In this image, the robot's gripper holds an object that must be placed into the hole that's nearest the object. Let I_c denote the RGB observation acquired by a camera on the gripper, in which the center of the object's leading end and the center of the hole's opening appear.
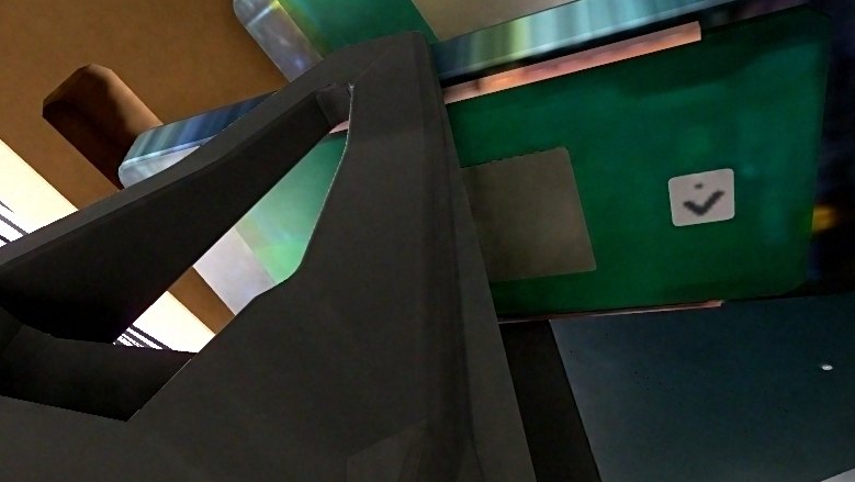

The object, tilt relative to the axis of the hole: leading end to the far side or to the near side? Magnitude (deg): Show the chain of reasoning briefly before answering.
If it were straight, the object would be seen about 26° from end-on
It's seen about 53° from end-on
Its tail end leans 53 - 26 = 27° to the far side, so its leading end points to the near side
Final answer: Near side, 27°
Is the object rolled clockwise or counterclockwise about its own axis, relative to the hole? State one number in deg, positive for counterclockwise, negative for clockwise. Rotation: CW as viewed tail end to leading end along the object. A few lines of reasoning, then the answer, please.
Across its leading end, its midline runs from (123, 155) to (258, 318)
Matched to the hole, that would run from (127, 148) to (256, 325)
So it's rolled about 5° counterclockwise
Final answer: 5
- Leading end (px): (199, 247)
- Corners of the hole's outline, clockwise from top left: (33, 108), (95, 53), (280, 246), (238, 303)
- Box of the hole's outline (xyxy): [33, 53, 280, 303]
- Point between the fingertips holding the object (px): (451, 186)
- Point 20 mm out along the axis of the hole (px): (211, 168)
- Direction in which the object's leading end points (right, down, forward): [-0.87, 0.14, 0.47]
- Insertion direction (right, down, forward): [-0.56, 0.08, 0.82]
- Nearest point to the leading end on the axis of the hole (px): (188, 177)
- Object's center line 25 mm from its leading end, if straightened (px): (260, 235)
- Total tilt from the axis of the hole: 27°
